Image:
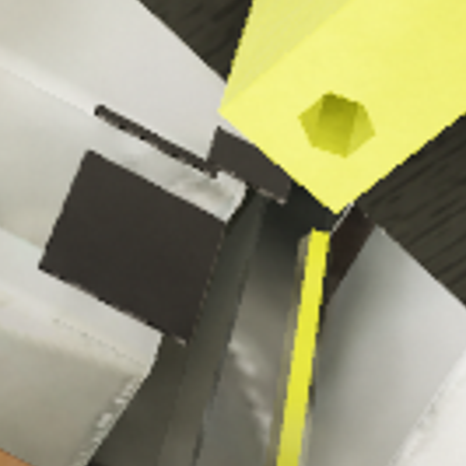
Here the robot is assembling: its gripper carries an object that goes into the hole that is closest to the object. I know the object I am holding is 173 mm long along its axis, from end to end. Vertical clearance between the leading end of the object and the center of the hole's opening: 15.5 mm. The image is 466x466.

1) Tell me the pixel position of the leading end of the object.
[317, 242]

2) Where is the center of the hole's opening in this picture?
[337, 125]

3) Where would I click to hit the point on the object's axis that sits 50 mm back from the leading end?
[274, 458]

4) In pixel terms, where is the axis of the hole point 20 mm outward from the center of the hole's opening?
[317, 210]

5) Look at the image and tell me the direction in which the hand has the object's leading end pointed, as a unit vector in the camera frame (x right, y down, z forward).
[0.09, -0.33, 0.94]

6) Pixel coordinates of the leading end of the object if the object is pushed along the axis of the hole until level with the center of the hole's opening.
[332, 175]

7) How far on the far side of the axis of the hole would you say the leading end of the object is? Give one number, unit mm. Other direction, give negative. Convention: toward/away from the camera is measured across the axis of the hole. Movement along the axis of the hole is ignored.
8.6

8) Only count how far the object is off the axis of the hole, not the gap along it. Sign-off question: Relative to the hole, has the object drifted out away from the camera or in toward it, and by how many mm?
Out away from the camera, 8.6 mm

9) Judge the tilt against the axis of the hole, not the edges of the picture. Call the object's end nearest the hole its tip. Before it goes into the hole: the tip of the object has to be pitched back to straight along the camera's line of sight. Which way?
Toward the lens

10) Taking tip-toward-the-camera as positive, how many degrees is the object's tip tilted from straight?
-8 degrees

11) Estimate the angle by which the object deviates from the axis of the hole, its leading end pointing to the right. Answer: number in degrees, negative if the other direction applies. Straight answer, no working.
-1

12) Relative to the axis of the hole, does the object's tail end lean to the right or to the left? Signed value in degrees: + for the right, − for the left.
1
